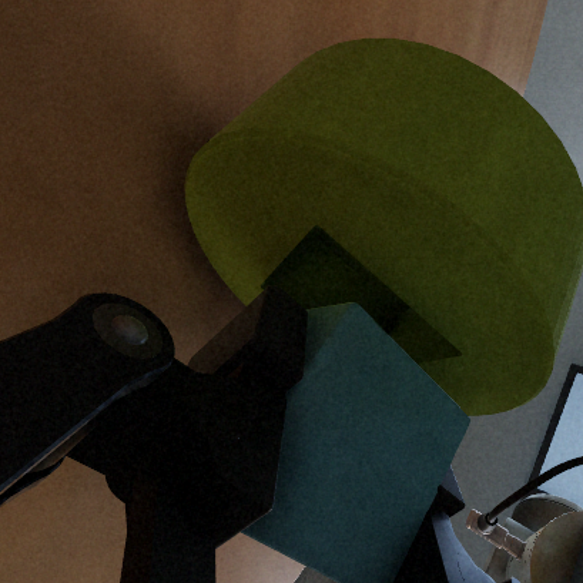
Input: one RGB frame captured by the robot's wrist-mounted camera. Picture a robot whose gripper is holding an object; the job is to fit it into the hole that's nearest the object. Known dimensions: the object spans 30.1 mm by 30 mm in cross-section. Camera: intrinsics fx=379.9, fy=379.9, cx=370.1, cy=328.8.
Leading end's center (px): (365, 361)
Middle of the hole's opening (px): (349, 316)
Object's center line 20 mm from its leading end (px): (302, 460)
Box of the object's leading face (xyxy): [274, 299, 473, 419]
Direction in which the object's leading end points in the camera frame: [0.51, -0.77, 0.38]
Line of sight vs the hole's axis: 64°
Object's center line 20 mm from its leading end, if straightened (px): (307, 462)
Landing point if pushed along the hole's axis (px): (378, 339)
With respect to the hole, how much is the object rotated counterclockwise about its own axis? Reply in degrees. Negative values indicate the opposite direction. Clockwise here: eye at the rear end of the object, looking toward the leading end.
-9
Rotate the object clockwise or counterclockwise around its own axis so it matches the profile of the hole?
Counterclockwise
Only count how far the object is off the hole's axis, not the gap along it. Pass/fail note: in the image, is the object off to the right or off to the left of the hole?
Off to the right
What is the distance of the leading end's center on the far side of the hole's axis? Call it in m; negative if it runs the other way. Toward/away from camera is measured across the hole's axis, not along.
0.0022
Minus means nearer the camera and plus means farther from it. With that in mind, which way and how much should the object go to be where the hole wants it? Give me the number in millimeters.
-2.2 mm
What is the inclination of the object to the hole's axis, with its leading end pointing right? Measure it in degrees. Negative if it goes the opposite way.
3
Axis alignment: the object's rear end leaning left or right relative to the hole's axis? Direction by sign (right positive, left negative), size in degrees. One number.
-3
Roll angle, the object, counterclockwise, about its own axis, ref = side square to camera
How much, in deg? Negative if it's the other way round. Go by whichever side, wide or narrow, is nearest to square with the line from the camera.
-30
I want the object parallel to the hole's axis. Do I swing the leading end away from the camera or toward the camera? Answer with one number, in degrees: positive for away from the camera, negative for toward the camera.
4
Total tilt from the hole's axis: 5°
